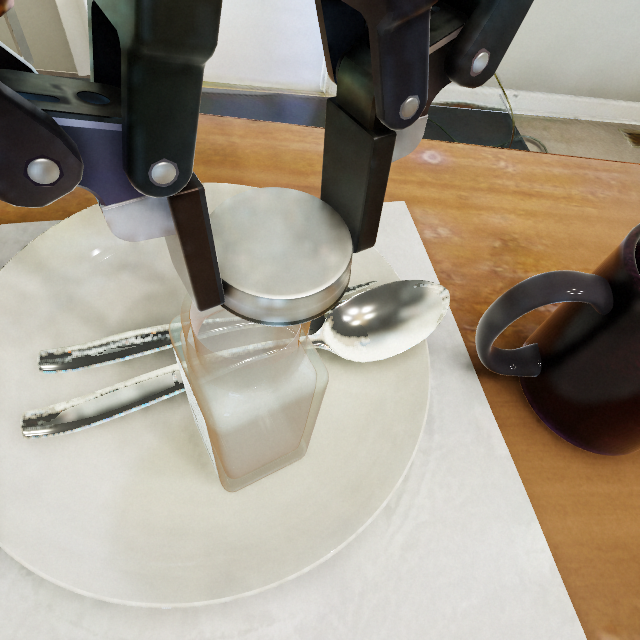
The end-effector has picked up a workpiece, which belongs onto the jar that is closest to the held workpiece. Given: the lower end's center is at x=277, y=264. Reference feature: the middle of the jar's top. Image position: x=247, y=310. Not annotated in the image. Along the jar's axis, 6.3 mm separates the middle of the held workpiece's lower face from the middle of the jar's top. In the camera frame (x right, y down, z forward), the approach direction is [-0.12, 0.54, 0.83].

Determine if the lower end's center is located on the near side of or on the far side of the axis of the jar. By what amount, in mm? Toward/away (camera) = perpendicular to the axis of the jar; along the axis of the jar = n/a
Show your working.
Lower end at x=277, y=264, jar at x=247, y=310
Gap along the axis ≈ 6.3 mm
Pushed straight on, it lands at x=276, y=277
Its miss has a component of 33.7 px to the far side
Scale that way ≈ 2.71 px/mm
Offset = 33.7 / 2.71 = 12.4 mm
=> 12.4 mm to the far side
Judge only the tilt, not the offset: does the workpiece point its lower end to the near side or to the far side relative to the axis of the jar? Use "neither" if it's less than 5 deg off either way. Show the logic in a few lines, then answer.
If it were straight, the workpiece would be seen about 40° from end-on
It's seen about 40° from end-on
Its top leans 40 - 40 = 0°
=> neither
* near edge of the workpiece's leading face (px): x=277, y=327
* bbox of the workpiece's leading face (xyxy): [201, 211, 350, 327]
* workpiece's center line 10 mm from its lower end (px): x=278, y=241
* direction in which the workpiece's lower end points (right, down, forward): [-0.12, 0.54, 0.83]
